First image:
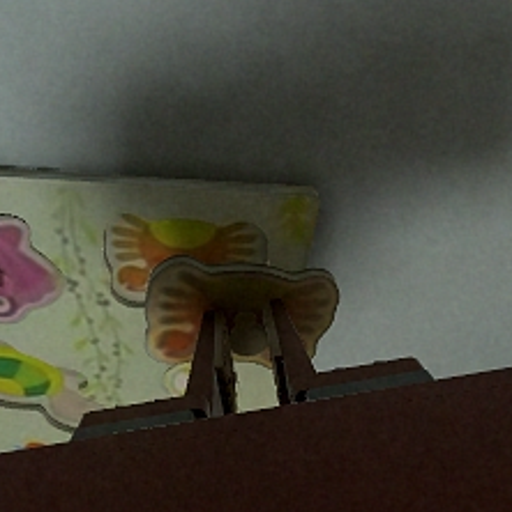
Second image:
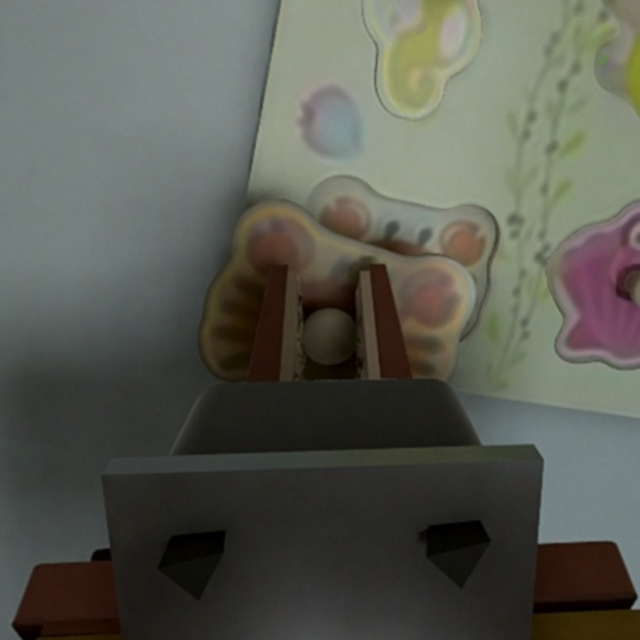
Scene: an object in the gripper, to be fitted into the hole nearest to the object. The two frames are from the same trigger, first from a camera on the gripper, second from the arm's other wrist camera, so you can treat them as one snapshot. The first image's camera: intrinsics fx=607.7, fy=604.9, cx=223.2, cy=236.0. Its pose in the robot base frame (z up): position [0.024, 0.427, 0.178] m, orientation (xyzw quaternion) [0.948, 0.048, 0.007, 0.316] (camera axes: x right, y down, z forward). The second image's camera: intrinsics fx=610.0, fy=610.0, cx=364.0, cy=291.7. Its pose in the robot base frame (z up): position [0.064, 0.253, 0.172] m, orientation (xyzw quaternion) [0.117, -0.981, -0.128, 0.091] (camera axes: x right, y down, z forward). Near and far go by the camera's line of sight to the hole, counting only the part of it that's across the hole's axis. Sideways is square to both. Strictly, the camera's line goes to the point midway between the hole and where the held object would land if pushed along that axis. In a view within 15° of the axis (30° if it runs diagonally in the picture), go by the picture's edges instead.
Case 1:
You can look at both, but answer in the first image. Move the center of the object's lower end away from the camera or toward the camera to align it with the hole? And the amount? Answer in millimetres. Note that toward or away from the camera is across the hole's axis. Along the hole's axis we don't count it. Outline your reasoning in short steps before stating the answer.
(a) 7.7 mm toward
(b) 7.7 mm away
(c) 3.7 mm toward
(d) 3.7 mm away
The first image: leading end at [238, 313], hole at [185, 267]
The second image: leading end at [338, 317], hole at [395, 267]
Let g be the gap along the axis, d the offset away from the first image's camera, and s the offset to the right in the first image
s ≈ 18.6 mm
In the first image it looks 13.0 mm out along the axis: 0.64 g + 0.76 d - 0.05 s = 13.0
In the second image it looks 0.2 mm out along the axis: 0.31 g - 0.59 d - 0.75 s = 0.2
Solving: g = 30.9 mm, d = -7.7 mm
Answer: b
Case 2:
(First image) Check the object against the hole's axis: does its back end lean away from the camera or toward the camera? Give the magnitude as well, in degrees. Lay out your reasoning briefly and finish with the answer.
Leading end at [238, 313]
10 mm back along its center line: [241, 337]
If it were straight, that would be at [238, 336]
The difference has a component of 0.3 px away from the camera
At about 2.3 px/mm, that's 0.3 / 2.3 = 0.1 mm
Its back end leans asin(0.1 / 10) = 1° that way, so its leading end points toward the camera
Answer: 1° away
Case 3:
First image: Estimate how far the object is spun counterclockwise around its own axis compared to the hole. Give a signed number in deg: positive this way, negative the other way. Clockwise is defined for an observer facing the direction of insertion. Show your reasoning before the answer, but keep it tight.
Across its leading end, its midline runs from [143, 305] to [327, 321]
Matched to the hole, that would run from [143, 312] to [329, 314]
So it's rolled about 6° clockwise
Answer: -6
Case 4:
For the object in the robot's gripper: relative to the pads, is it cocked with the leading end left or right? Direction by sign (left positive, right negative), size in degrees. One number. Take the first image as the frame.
0
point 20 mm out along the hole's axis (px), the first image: [181, 305]
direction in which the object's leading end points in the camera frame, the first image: [-0.08, -0.61, 0.79]
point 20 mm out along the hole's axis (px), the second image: [411, 285]
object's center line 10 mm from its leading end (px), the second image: [339, 330]
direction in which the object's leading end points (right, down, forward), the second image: [-0.06, -0.24, 0.97]
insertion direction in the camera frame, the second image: [-0.15, -0.27, 0.95]
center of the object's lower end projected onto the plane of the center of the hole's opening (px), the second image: [326, 282]
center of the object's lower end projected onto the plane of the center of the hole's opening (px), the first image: [237, 253]
